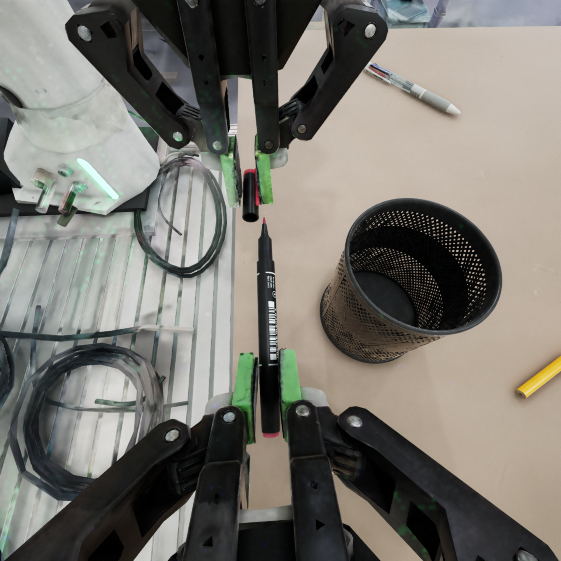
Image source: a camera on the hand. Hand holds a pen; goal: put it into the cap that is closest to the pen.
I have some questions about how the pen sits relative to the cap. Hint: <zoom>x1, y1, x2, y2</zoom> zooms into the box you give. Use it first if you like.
<zoom>210, 180, 310, 280</zoom>
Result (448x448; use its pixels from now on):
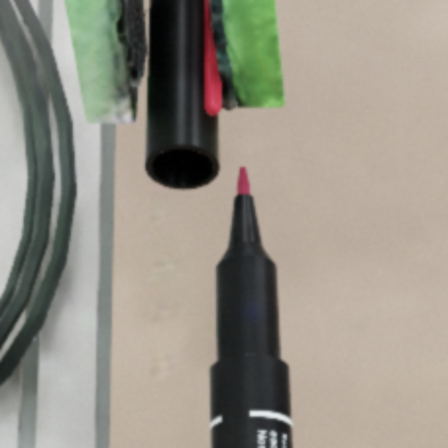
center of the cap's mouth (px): (182, 167)
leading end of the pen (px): (242, 167)
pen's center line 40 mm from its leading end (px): (251, 433)
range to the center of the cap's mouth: 18.8 cm
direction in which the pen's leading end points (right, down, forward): [-0.05, -0.95, 0.31]
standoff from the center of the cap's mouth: 2.9 mm
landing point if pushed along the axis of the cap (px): (242, 150)
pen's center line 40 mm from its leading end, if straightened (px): (248, 421)
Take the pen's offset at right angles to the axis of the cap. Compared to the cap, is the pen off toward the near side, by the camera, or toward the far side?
Toward the near side, 4.2 mm.
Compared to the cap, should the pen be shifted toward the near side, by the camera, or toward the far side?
Toward the far side, 4.2 mm.
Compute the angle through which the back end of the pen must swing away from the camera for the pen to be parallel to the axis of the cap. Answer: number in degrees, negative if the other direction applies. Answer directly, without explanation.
-6
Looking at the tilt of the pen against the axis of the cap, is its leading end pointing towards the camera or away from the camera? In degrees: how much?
towards, 6°
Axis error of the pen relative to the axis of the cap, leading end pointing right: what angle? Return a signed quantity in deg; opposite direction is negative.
-1
